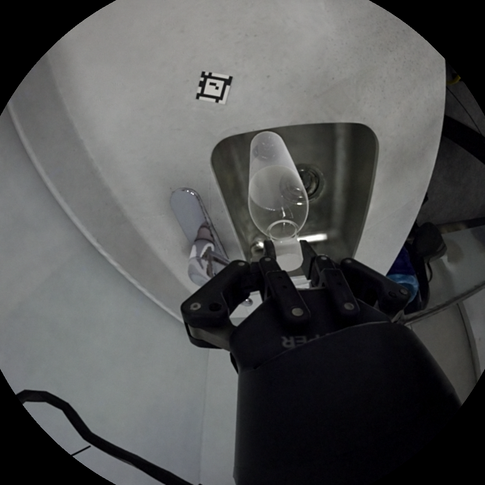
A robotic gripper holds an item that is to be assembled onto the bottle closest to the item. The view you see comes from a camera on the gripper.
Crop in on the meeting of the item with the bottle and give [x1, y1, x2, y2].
[230, 200, 330, 300]
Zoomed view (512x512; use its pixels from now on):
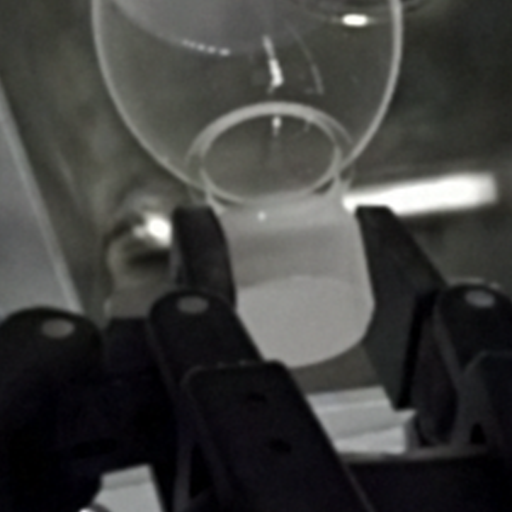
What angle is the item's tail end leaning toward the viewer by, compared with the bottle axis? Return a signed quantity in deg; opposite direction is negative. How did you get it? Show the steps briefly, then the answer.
Leading end at [280, 243]
10 mm back along its center line: [286, 289]
If it were straight, that would be at [285, 287]
The difference has a component of 2.8 px away from the viewer
At about 3.5 px/mm, that's 2.8 / 3.5 = 0.8 mm
Its tail end leans asin(0.8 / 10) = 5° that way, so its leading end points toward the viewer
So: -5
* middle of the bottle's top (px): [271, 174]
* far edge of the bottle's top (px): [279, 230]
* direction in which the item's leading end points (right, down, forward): [0.02, -0.79, 0.62]
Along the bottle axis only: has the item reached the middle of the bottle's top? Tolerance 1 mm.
no
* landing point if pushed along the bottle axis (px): [270, 174]
